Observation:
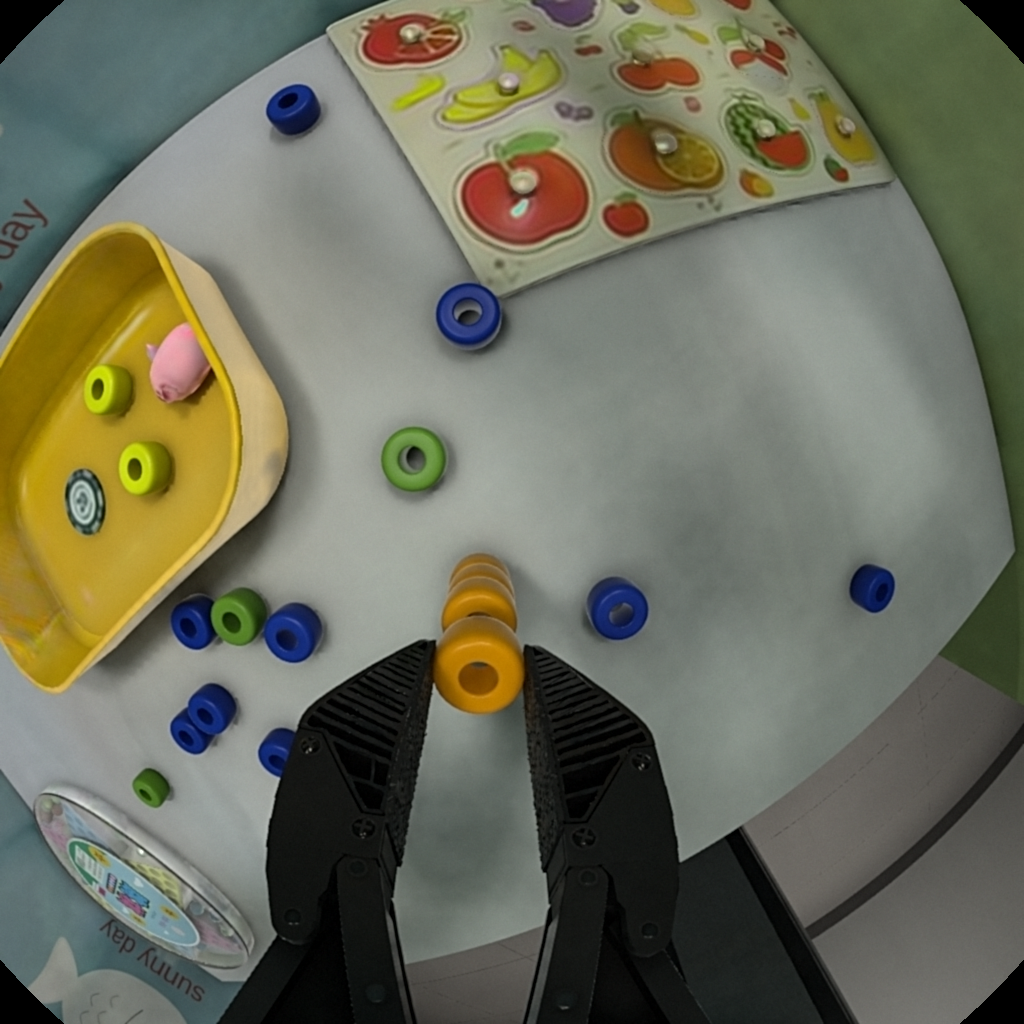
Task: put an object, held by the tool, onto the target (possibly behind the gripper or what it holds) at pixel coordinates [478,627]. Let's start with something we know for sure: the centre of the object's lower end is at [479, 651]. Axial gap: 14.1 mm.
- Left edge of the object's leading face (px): [439, 648]
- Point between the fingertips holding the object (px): [479, 650]
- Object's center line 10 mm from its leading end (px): [478, 665]
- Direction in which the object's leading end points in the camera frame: [-0.05, -0.16, 0.99]
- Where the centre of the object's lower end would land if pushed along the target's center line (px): [480, 633]
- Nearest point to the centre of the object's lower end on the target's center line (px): [477, 644]
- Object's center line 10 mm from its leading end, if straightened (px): [478, 665]
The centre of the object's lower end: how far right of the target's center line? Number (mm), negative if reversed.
0.7
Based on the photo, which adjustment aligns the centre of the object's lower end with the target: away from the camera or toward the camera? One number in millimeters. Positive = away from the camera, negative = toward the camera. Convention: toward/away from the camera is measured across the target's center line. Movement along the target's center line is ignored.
-2.5
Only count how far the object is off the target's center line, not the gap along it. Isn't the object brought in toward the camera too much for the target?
No
